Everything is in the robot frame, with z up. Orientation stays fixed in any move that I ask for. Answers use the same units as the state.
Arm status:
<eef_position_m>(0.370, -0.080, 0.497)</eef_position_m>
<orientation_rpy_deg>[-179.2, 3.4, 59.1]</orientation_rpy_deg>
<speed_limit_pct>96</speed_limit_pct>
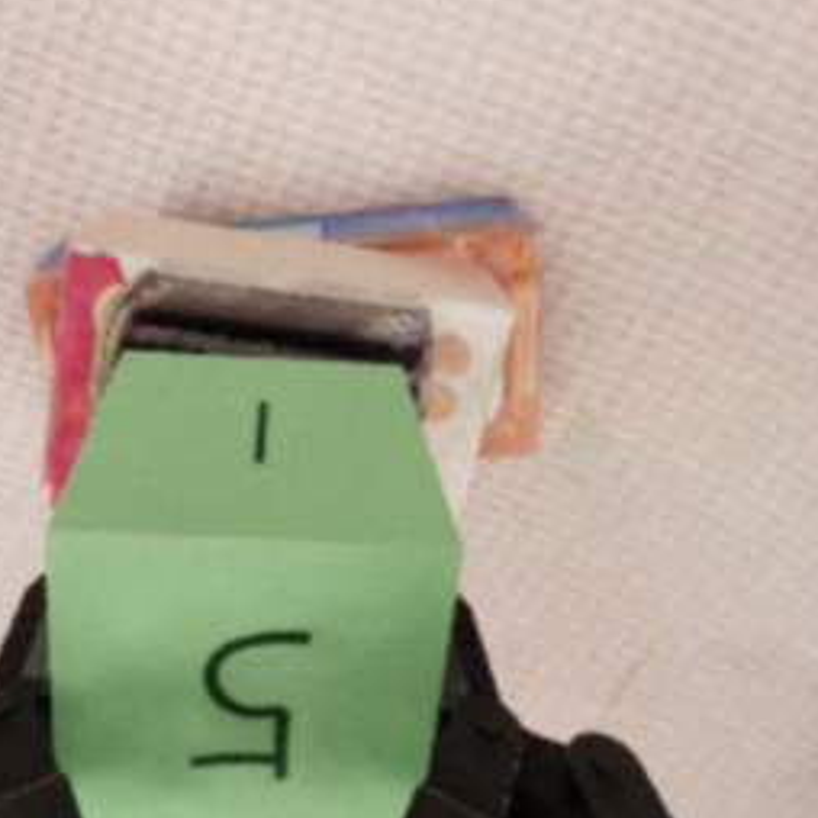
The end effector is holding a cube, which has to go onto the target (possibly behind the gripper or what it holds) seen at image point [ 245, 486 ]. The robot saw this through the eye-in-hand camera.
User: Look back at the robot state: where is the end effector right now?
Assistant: (0.370, -0.080, 0.497)
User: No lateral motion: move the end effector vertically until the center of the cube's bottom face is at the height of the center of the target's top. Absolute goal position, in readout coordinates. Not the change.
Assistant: (0.370, -0.080, 0.489)
